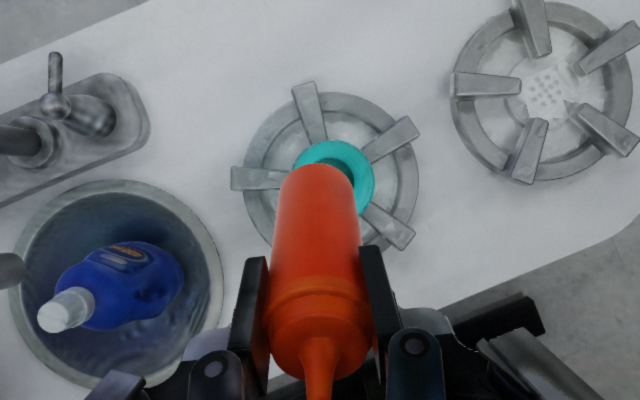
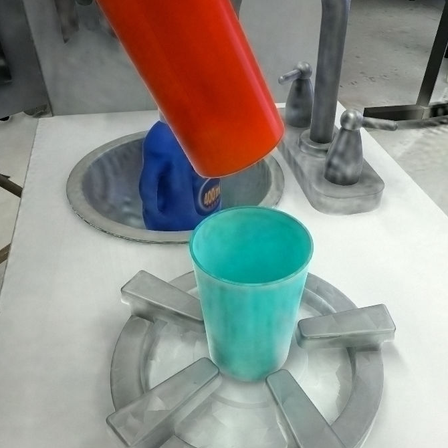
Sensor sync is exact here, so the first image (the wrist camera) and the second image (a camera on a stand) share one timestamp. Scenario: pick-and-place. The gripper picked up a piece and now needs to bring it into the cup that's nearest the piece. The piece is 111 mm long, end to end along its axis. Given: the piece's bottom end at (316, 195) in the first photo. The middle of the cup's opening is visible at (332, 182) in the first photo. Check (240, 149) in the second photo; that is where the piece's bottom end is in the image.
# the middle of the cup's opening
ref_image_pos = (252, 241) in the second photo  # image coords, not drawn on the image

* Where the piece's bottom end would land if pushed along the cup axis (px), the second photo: (239, 226)
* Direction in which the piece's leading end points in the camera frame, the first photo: [-0.02, -0.49, 0.87]
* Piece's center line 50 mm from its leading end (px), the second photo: (164, 8)

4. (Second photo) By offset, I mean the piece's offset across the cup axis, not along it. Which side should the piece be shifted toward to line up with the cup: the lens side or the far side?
the lens side
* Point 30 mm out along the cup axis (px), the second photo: (254, 176)
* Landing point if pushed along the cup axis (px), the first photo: (316, 194)

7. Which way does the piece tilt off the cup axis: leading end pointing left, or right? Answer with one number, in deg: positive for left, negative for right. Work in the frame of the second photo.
-27

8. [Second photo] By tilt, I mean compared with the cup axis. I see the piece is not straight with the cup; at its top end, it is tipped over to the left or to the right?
It is tipped to the left.
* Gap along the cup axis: 3.52 cm

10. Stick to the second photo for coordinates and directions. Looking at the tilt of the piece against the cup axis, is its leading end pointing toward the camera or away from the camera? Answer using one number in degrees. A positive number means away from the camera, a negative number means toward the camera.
-3

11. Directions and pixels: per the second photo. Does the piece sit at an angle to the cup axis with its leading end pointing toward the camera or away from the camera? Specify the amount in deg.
Toward, 3°
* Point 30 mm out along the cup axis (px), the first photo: (334, 182)
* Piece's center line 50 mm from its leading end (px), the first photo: (318, 260)
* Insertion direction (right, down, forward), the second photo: [-0.08, 0.76, 0.64]

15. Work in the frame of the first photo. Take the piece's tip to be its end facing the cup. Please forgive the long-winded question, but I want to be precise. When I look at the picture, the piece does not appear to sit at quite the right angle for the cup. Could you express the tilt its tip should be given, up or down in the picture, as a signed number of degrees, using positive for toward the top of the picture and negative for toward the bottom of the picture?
-27°

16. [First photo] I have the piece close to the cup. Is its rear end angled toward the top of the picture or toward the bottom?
Bottom
